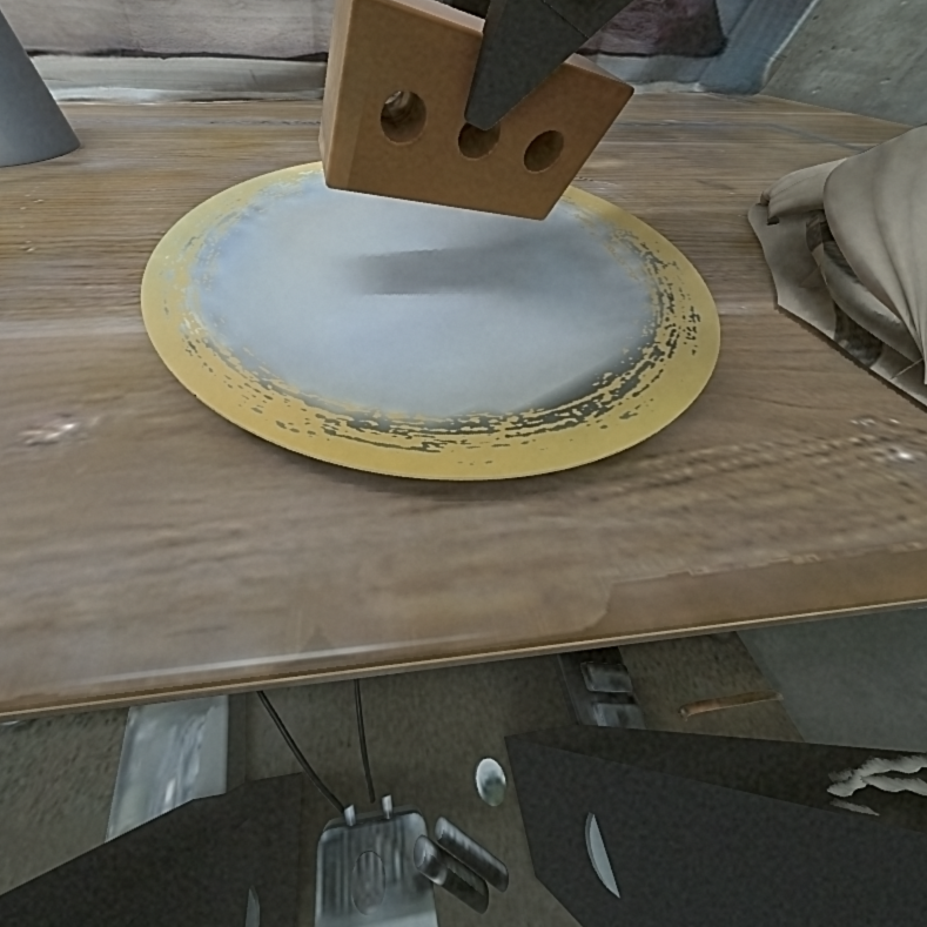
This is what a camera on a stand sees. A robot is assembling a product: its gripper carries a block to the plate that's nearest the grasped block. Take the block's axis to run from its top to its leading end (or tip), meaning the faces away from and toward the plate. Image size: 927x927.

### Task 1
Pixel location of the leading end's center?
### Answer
[436, 184]
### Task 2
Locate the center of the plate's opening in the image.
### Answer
[423, 233]
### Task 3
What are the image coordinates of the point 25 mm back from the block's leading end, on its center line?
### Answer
[460, 124]
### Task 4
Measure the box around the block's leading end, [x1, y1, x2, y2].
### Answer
[318, 144, 544, 222]
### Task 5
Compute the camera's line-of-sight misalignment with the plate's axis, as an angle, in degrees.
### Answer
63°
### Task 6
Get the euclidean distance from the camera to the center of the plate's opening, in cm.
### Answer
18.9 cm
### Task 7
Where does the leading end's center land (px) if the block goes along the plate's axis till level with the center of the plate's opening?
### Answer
[429, 246]
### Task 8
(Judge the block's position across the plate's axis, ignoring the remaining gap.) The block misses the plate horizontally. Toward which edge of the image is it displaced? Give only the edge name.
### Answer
right
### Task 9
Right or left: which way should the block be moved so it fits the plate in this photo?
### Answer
left
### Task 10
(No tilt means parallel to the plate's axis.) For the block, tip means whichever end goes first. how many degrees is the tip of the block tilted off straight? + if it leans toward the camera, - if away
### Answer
-5°
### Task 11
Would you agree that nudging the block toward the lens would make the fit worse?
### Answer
Yes
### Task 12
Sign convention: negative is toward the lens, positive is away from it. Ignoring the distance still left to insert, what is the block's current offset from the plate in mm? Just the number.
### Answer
-13
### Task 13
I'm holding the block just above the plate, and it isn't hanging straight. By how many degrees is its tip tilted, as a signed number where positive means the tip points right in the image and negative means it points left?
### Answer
-15°
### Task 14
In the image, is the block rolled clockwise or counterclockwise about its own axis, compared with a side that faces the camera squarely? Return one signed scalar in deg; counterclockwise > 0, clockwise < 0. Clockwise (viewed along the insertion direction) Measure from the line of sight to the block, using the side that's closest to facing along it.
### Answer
27
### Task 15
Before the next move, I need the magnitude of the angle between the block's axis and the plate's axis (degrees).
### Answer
16°
